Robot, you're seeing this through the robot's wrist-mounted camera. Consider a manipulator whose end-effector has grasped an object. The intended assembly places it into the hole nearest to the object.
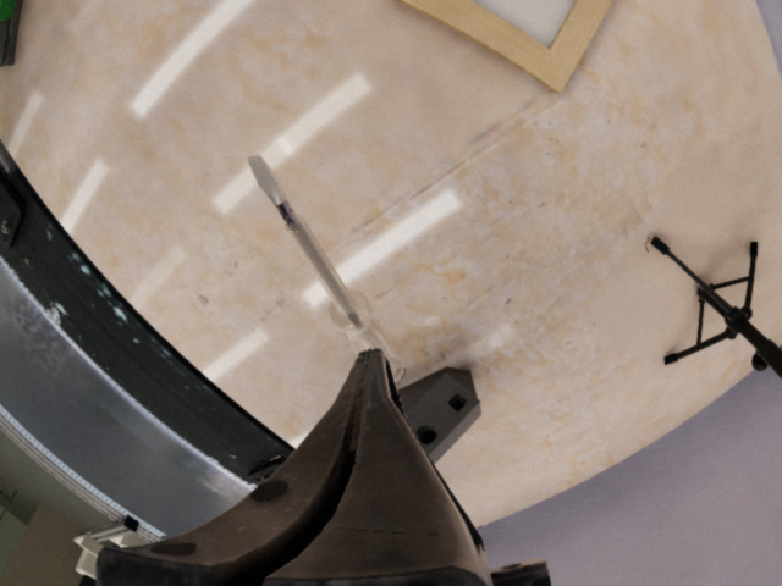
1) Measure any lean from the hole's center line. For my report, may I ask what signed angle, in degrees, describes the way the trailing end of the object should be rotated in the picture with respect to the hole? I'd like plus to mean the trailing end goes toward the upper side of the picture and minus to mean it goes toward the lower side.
+5°

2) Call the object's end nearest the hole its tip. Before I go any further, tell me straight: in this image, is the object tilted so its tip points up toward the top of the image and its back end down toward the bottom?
Yes

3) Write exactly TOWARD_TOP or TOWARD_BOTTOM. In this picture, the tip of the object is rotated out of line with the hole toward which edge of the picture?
TOWARD_TOP

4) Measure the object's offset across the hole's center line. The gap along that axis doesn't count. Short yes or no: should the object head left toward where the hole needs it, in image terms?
Yes

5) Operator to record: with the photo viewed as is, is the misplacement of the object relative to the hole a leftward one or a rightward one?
Rightward

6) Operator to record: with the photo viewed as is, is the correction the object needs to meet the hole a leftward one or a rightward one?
Leftward

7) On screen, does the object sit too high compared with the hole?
Yes

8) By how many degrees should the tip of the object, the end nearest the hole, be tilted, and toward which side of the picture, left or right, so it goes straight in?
2° to the right
